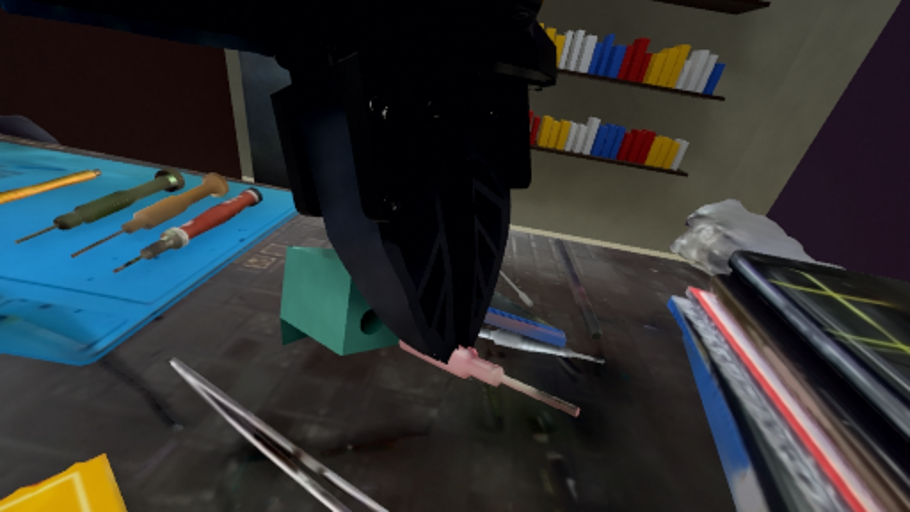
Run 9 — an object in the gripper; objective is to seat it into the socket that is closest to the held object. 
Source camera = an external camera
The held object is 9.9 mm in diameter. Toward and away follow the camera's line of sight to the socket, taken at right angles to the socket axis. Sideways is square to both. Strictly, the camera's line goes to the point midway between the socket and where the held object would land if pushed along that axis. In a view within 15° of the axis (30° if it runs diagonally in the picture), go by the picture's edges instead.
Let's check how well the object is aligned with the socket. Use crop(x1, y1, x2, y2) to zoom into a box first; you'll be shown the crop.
crop(360, 260, 540, 440)
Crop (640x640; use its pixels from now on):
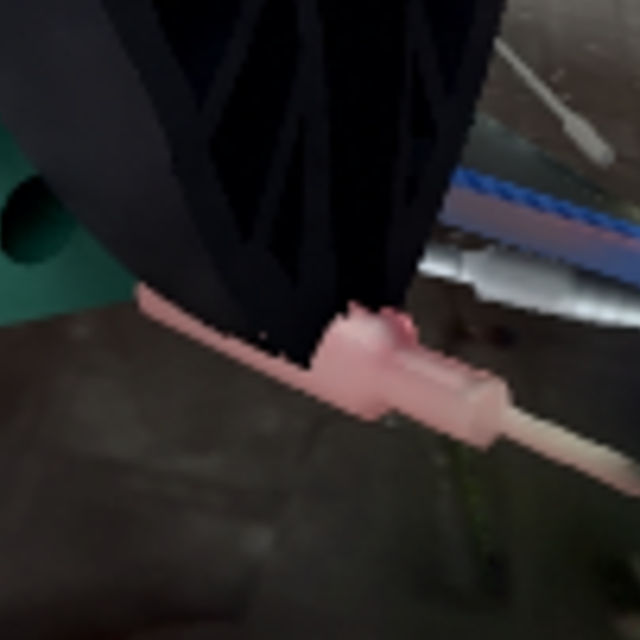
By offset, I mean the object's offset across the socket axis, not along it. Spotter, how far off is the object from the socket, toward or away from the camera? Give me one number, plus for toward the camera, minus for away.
-5.5 mm
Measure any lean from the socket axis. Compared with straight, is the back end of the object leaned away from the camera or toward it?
Away from the camera
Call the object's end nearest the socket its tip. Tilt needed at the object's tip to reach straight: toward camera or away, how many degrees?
Away, 2°
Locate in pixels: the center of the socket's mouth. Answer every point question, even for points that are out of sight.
(39, 219)
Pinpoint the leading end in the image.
(172, 274)
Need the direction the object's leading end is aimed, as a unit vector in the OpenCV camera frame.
[-0.76, -0.15, 0.63]
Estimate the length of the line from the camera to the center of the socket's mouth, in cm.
14.6 cm
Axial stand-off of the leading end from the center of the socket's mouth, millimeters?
17.3 mm
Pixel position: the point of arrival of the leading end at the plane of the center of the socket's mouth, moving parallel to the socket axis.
(74, 229)
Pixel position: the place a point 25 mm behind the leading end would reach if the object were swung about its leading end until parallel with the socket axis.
(348, 353)
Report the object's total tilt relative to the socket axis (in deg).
2
